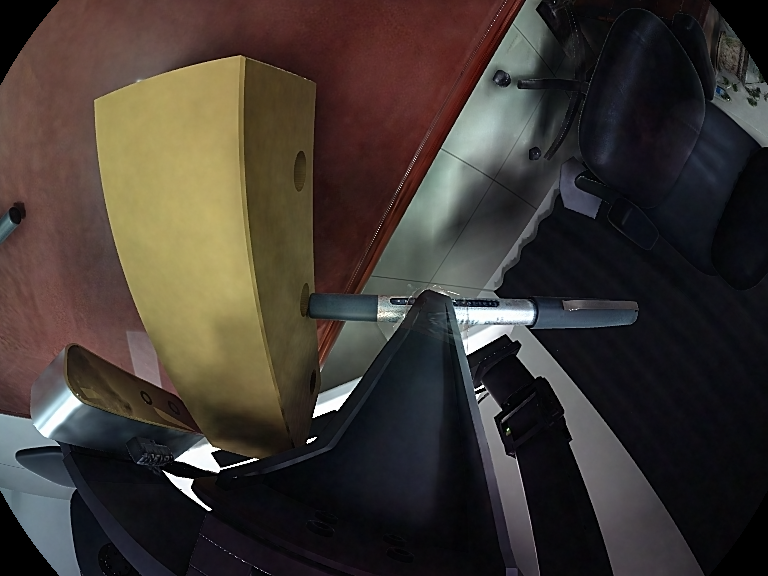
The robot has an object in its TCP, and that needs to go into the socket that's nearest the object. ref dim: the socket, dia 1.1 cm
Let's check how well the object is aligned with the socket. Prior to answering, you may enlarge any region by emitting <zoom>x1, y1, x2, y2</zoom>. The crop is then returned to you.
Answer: <zoom>290, 260, 410, 380</zoom>
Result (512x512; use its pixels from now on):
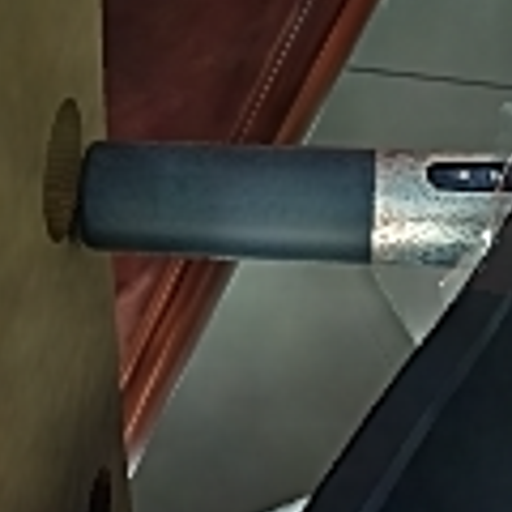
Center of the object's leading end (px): x=86, y=194
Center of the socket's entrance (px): x=63, y=170
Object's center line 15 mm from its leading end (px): x=277, y=203
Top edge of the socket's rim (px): x=71, y=97
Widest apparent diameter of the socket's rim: 147 px
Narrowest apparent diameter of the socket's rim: 36 px
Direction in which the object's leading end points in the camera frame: [-1.00, -0.04, -0.04]
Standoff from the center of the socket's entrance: 1.1 mm
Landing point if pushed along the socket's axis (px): x=73, y=193
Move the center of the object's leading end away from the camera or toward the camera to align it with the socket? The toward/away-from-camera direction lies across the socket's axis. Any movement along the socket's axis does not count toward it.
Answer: Toward
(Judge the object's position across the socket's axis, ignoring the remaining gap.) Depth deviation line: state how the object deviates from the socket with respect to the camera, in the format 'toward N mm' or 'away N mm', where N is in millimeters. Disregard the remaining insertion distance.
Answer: away 3.6 mm
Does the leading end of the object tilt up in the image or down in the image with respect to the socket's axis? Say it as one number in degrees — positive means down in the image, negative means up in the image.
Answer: 3
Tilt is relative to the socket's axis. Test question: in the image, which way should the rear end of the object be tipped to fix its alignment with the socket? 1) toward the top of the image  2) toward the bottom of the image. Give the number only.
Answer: 2
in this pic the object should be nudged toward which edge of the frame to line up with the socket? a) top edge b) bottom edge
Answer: a
